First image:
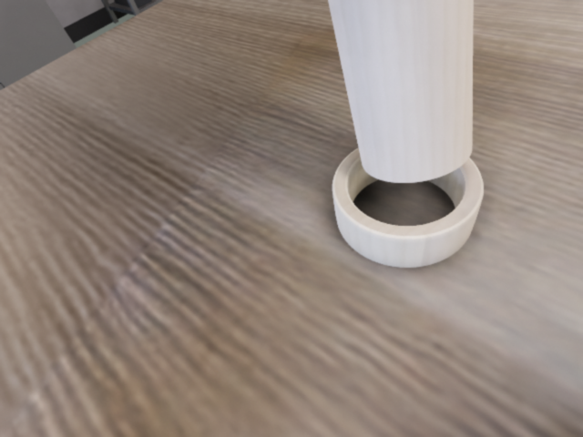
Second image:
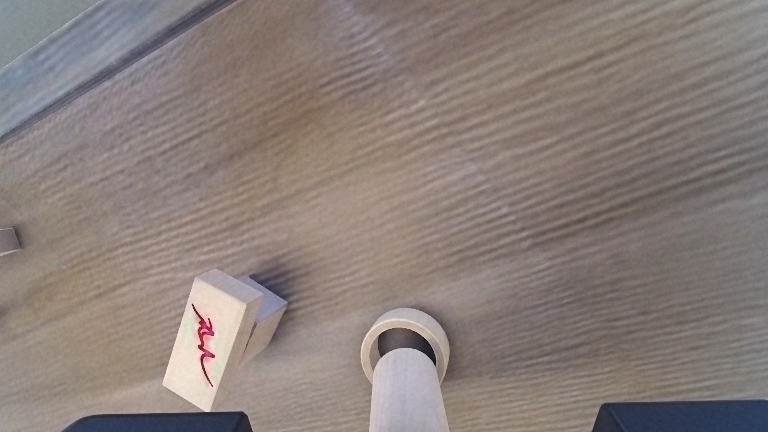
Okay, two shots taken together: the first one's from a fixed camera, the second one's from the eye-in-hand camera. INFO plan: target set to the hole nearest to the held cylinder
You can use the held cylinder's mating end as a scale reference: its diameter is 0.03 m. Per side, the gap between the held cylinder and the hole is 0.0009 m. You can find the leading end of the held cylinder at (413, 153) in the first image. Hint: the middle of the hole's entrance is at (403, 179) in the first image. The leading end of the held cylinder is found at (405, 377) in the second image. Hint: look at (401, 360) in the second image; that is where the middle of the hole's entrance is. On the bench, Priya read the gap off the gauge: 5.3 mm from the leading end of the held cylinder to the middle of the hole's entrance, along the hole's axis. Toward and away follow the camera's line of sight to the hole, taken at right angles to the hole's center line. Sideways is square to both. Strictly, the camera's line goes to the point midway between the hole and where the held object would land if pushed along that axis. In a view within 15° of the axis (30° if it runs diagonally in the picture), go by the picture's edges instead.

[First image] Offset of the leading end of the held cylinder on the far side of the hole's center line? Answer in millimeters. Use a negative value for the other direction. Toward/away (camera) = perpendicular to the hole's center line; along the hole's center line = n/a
5.8
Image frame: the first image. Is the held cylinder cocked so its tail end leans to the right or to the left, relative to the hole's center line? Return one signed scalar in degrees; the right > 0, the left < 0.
-9.1
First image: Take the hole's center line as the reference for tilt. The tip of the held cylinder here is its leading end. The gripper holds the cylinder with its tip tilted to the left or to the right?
The tip is tilted to the right.
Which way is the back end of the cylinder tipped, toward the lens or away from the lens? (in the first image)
Away from the lens
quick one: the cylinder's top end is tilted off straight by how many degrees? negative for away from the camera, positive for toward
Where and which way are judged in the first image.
-11.0°
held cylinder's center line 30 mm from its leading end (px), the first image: (403, 44)
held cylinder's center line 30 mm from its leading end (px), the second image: (407, 418)
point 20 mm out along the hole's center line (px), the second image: (391, 382)
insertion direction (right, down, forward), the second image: [0.26, -0.14, 0.95]
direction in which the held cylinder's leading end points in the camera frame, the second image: [0.02, -0.16, 0.99]
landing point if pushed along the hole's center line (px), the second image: (407, 372)
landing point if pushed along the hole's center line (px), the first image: (412, 166)
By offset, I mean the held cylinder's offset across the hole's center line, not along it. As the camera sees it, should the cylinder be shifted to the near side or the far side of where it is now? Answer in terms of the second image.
the near side
